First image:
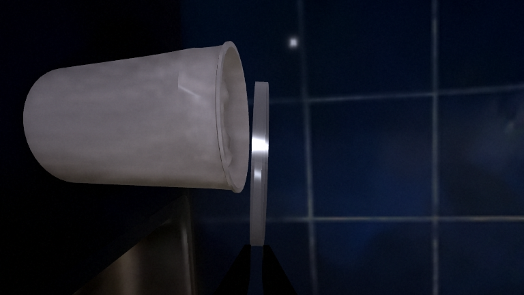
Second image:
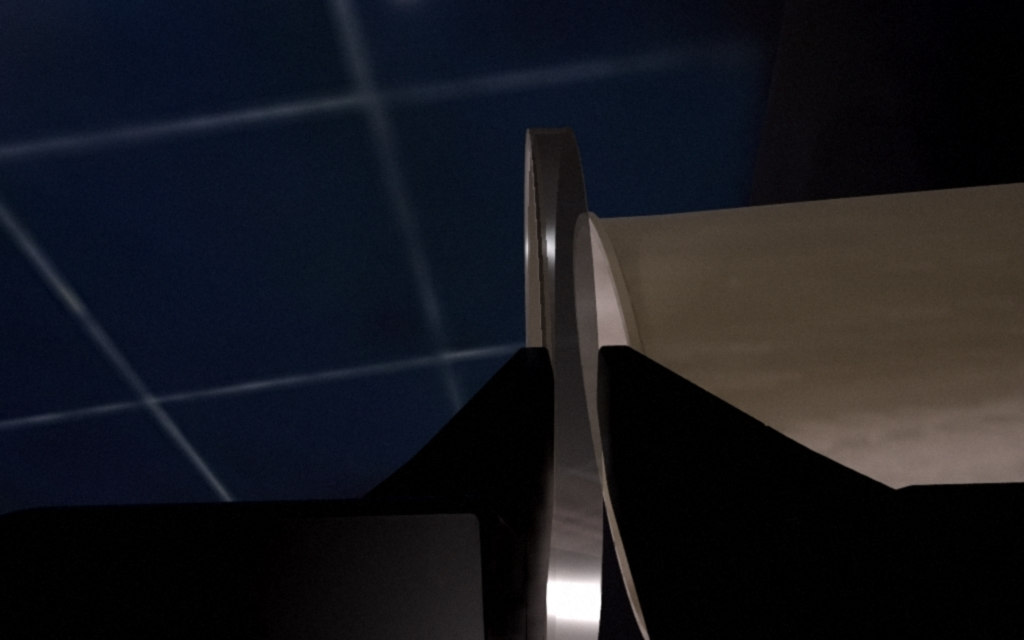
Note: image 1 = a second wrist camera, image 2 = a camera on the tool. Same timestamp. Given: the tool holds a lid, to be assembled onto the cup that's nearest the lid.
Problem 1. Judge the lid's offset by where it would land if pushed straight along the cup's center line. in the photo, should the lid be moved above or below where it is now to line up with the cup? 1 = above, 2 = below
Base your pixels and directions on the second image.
2
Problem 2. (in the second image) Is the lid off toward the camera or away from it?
toward
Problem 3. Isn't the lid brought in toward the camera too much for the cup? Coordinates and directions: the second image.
Yes
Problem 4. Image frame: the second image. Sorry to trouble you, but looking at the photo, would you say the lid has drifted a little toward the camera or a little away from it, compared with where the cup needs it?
toward
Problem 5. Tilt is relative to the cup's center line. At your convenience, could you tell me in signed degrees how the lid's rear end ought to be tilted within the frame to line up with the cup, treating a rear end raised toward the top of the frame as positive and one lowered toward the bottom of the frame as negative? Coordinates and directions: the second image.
-7°
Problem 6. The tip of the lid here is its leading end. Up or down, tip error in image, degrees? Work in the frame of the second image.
Down 7°
